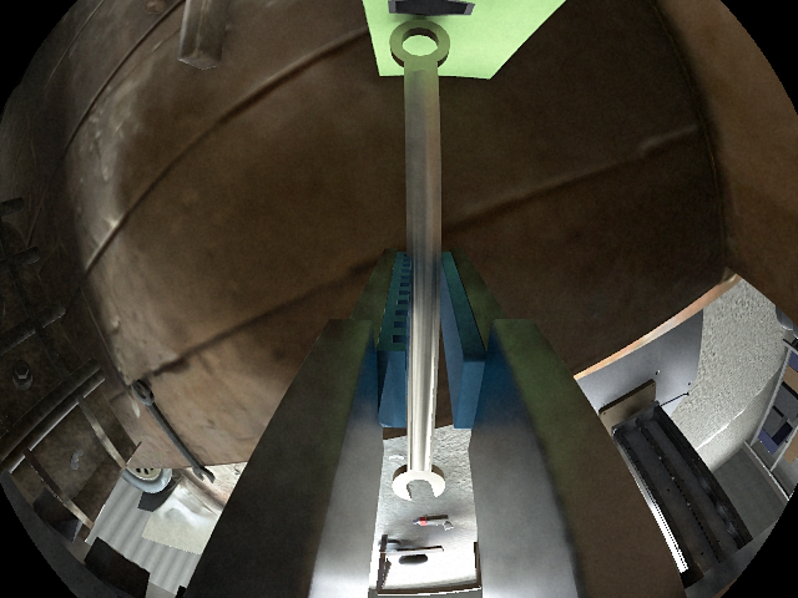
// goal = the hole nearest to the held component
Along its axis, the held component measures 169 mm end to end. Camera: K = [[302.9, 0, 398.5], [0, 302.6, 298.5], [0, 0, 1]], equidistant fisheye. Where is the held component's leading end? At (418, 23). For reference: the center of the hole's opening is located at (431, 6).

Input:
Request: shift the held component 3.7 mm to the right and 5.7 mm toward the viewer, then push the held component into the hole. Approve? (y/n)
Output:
No. Tilt the held component's back end 6° away from the viewer, pivoting on its leading end. Then make that move, and push it straight in.
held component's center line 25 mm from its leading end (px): (421, 93)
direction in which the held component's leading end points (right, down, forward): [-0.01, -0.96, -0.28]
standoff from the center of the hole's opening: 2.6 mm
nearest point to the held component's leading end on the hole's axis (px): (431, 13)
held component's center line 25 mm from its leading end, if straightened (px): (421, 96)
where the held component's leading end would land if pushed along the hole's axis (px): (418, 16)
